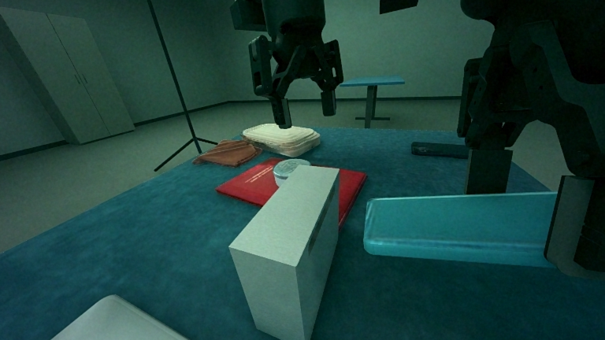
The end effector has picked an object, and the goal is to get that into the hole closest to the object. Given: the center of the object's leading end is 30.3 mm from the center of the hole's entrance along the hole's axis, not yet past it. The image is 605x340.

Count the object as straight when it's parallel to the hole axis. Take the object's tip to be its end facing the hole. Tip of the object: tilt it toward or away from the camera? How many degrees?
Toward, 3°
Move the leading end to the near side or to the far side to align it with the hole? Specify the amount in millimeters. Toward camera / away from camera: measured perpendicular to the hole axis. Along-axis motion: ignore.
Unclear from this view: probably between 3.0 mm to the near side and 12.0 mm to the far side. I'd look again from closer, or from another side.
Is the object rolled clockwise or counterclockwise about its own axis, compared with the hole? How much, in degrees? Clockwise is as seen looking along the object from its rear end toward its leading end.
15 degrees clockwise
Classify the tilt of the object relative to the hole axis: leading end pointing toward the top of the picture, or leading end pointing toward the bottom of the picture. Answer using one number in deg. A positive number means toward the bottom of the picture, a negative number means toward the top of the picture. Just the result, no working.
12
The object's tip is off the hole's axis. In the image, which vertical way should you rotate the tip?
Up
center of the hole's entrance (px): (324, 213)
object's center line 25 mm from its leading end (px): (403, 220)
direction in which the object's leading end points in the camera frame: [-0.93, 0.11, 0.35]
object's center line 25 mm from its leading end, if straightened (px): (403, 228)
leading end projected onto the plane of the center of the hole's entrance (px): (324, 213)
